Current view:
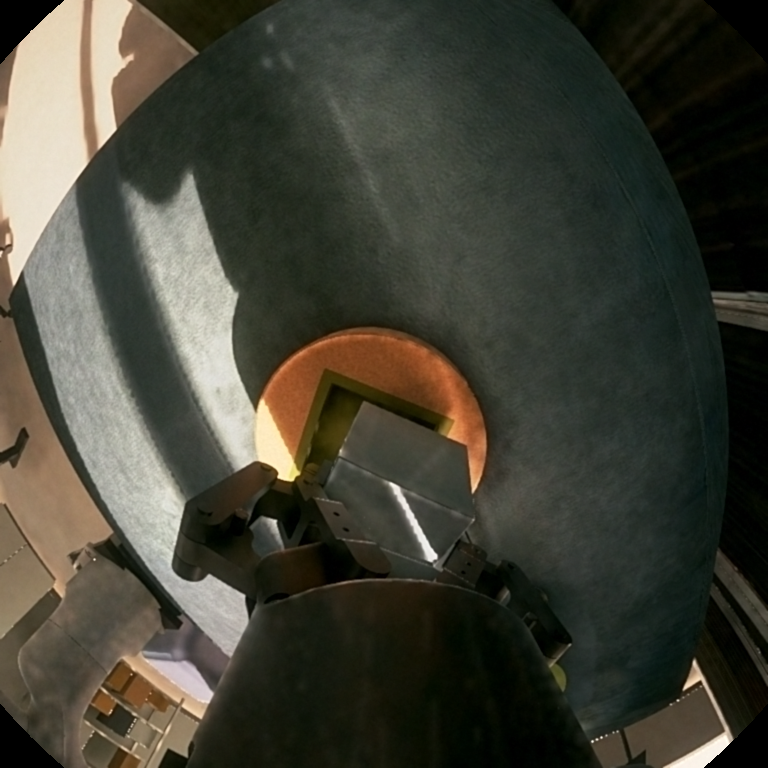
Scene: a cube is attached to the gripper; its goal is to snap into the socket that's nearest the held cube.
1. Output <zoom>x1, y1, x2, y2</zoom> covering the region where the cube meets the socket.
<zoom>220, 280, 600, 660</zoom>
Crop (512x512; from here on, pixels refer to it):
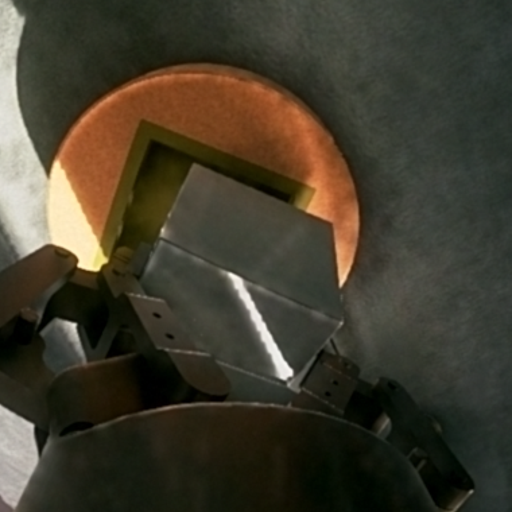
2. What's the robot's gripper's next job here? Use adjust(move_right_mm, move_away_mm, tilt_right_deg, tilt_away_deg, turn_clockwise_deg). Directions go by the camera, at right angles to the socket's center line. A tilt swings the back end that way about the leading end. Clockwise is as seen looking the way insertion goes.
adjust(-20.0, -1.3, 0, -1, -2)
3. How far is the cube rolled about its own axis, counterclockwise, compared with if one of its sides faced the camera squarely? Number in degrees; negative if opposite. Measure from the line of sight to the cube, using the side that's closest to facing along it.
-17
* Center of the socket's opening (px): (195, 233)
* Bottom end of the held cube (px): (233, 254)
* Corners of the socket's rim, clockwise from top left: (149, 137), (296, 196), (236, 314), (107, 263)
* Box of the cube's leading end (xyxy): [142, 161, 333, 329]
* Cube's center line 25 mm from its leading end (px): (228, 283)
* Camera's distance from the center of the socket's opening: 22.9 cm
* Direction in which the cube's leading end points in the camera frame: [0.10, -0.28, 0.95]
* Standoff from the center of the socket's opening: 0.87 cm
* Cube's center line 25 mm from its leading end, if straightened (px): (229, 282)
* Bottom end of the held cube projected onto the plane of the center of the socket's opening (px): (234, 245)
